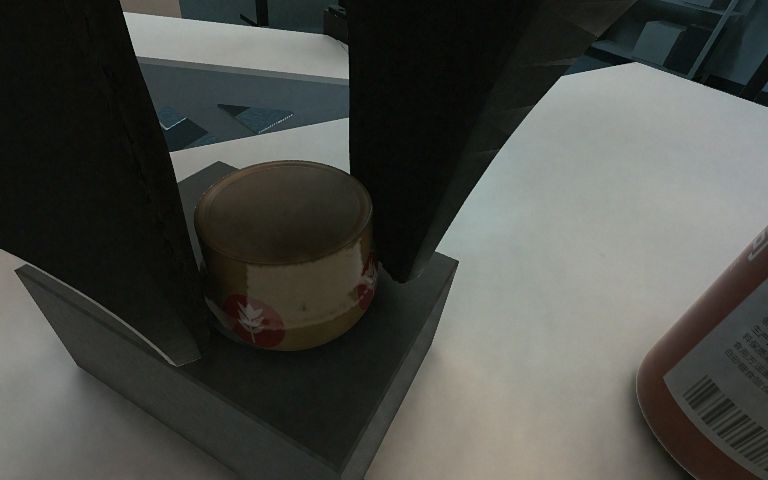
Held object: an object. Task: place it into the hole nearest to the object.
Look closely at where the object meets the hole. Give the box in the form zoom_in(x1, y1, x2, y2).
zoom_in(90, 160, 410, 480)
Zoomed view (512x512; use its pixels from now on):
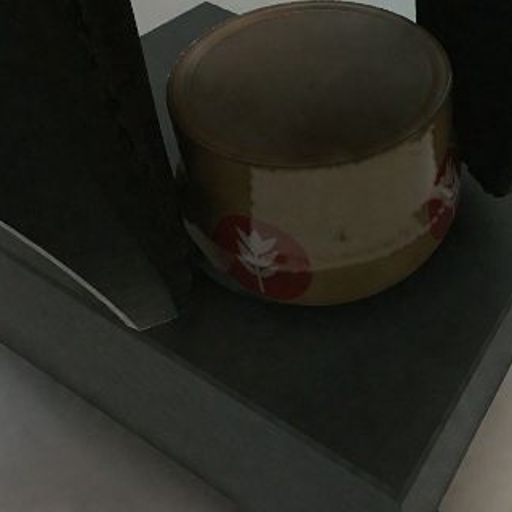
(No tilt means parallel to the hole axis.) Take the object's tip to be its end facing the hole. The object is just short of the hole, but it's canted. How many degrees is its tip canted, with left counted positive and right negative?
-3°
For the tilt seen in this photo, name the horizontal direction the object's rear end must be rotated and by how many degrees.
Right, 3°
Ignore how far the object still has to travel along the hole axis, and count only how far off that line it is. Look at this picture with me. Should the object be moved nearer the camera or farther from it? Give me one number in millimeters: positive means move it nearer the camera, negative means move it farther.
-5.1 mm
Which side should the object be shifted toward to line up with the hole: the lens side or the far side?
the far side
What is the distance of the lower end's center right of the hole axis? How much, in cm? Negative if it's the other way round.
0.14
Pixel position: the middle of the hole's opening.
(317, 186)
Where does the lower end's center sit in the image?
(328, 194)
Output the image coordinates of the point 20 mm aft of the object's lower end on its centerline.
(315, 79)
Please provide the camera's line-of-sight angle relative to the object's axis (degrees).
43°
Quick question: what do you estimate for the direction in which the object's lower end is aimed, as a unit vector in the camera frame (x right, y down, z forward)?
[-0.07, 0.75, 0.66]
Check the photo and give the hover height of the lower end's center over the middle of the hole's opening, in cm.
0.34 cm
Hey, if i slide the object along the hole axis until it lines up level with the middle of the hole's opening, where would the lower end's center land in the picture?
(329, 211)
